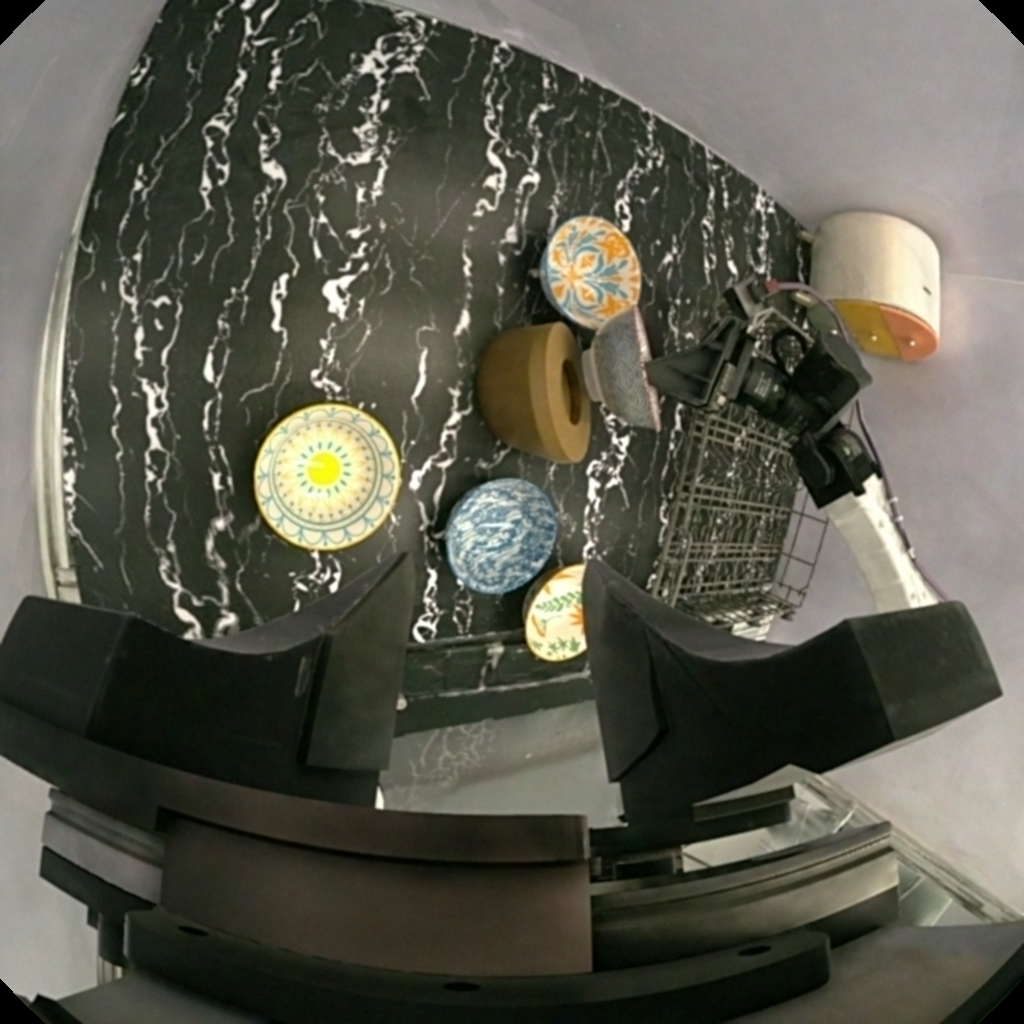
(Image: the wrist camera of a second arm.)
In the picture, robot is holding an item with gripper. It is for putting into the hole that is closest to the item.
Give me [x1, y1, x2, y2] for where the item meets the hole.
[500, 300, 670, 470]
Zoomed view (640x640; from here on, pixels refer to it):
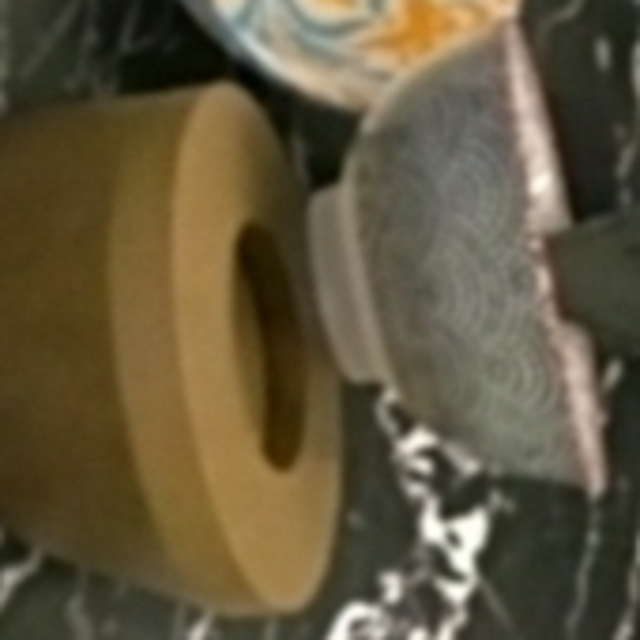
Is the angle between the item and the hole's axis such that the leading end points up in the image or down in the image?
down
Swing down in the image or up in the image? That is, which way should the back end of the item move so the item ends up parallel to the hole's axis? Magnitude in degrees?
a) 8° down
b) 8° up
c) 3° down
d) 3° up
c
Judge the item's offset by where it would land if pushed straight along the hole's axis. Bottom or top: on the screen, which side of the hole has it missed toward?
top
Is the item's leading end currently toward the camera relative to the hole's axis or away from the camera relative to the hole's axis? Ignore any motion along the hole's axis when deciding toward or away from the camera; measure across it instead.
away
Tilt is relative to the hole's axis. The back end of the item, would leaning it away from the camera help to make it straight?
No
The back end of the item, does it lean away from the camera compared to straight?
Yes
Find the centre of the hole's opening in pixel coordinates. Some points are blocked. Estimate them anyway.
(270, 345)
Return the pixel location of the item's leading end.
(334, 287)
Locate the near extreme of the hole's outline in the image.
(231, 352)
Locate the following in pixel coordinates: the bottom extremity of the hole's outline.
(286, 473)
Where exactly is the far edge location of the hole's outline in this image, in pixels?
(303, 340)
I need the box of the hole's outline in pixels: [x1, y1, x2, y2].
[227, 218, 307, 473]
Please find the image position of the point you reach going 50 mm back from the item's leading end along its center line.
(528, 253)
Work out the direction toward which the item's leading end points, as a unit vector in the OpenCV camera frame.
[-0.92, 0.10, 0.38]
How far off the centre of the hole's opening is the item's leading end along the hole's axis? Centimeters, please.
1.39 cm
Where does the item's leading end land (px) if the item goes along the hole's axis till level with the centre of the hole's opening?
(282, 293)
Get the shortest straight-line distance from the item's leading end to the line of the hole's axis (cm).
2.17 cm
